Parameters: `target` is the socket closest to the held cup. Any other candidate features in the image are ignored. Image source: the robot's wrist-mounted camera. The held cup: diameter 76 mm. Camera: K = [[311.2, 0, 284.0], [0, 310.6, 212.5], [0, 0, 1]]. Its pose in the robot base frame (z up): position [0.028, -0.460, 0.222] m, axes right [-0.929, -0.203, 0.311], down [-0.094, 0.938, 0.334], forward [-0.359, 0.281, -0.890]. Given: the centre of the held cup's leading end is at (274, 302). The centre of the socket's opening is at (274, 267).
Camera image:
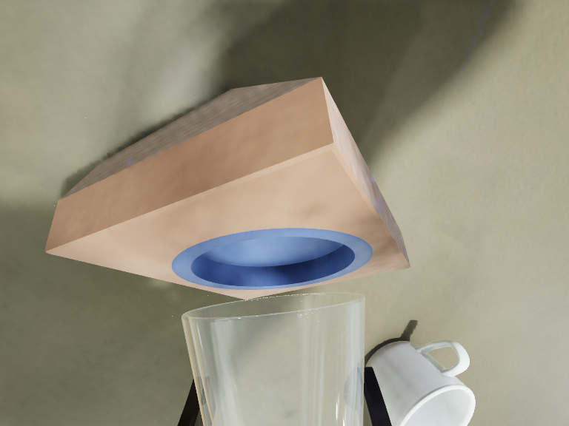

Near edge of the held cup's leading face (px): (275, 313)
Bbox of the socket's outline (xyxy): [190, 236, 354, 286]
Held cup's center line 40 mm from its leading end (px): (283, 404)
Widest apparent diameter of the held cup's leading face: 185 px
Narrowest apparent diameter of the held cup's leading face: 18 px
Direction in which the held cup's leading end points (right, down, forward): [-0.10, -0.98, 0.19]
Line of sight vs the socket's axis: 73.5 degrees
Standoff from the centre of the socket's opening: 18.2 mm
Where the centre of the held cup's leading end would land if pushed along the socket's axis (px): (271, 261)
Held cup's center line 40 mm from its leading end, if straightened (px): (281, 411)
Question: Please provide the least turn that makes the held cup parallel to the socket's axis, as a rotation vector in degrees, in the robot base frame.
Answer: [14, 5, -5]
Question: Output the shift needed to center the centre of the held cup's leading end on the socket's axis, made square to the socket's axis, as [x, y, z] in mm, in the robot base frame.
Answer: [-3.9, 5.5, -5.3]
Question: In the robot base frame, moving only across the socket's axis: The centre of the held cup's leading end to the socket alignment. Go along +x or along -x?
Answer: -x
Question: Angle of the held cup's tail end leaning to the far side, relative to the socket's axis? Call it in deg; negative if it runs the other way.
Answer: 15.4
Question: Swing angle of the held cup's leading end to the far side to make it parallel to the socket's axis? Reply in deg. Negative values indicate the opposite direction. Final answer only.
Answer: 15.4
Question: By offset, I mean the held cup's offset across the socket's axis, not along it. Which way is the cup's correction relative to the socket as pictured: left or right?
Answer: Right
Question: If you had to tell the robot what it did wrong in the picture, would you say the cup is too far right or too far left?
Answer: I'd say it's too far left.
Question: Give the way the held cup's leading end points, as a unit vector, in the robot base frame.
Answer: [0.12, -0.84, -0.52]
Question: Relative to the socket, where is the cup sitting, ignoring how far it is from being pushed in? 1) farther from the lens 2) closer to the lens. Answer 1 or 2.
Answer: 2
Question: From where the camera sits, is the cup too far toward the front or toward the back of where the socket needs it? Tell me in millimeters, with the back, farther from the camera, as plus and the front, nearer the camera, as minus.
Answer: -8.5 mm
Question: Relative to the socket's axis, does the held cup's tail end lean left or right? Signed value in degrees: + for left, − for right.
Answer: -1.5
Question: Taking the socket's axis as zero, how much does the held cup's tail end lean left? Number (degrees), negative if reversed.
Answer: -1.5
